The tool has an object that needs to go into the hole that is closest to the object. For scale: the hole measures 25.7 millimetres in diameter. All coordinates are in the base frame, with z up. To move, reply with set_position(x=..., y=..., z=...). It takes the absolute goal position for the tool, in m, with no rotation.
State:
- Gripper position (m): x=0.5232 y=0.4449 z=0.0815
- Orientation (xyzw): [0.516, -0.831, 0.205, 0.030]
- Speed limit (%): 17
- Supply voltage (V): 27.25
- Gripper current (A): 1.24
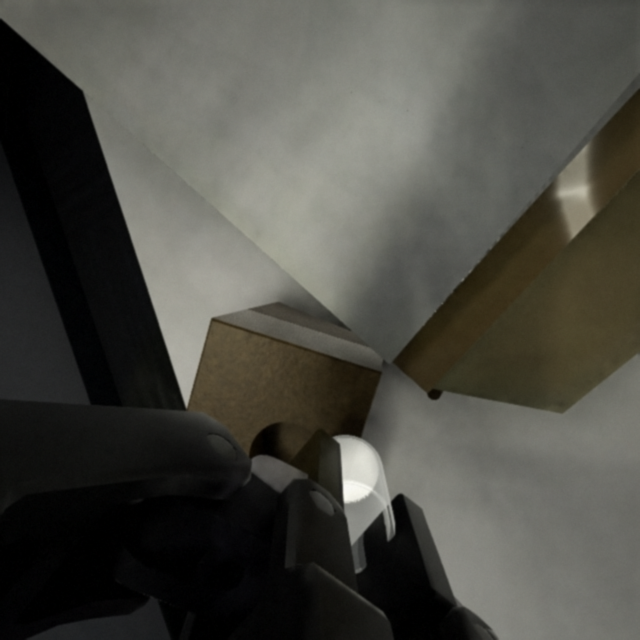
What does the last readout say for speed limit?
17%
